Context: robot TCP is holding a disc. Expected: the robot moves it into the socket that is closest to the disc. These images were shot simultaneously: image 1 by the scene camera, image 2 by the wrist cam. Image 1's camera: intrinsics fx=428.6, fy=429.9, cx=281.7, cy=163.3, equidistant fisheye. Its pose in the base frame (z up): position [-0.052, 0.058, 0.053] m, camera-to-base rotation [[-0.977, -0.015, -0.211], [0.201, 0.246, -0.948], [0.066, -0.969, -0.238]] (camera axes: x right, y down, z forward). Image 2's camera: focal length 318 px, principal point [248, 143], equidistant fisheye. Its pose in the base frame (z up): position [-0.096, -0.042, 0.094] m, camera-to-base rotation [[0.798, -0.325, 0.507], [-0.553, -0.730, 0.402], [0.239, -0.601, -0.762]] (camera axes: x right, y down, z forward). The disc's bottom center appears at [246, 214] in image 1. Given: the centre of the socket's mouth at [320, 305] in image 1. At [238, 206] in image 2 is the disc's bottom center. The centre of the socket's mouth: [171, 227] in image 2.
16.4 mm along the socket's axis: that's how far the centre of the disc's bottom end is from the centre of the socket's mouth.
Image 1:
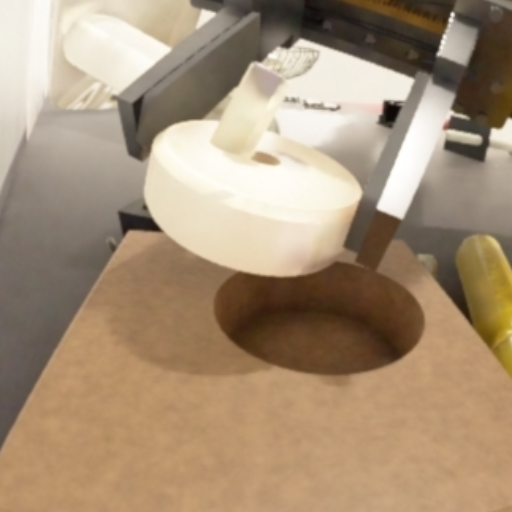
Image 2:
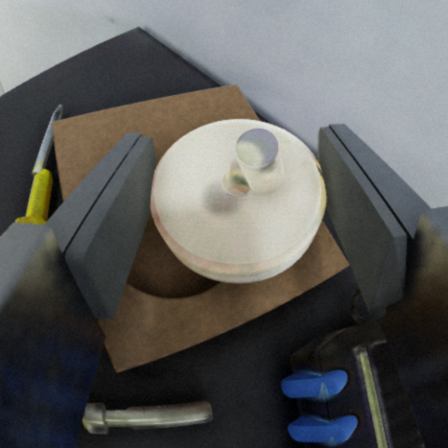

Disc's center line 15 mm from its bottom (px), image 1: [267, 144]
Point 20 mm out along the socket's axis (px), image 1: [331, 212]
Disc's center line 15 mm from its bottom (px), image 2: [236, 175]
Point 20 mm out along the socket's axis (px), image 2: [174, 195]
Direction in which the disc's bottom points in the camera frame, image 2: [0.00, 0.62, 0.78]
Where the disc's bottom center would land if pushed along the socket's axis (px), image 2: [227, 230]
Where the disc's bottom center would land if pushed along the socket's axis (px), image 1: [244, 286]
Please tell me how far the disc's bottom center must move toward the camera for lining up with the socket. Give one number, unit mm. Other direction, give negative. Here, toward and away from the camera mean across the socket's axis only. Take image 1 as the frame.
5
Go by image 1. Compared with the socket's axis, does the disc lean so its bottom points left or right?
Left
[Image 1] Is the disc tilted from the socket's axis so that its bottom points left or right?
Left
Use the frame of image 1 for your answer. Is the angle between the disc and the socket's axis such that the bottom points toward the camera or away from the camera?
Away
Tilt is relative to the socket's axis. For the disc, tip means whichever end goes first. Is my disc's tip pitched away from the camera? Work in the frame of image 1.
Yes.
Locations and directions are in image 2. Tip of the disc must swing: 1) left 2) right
1
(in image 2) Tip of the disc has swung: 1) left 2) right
2
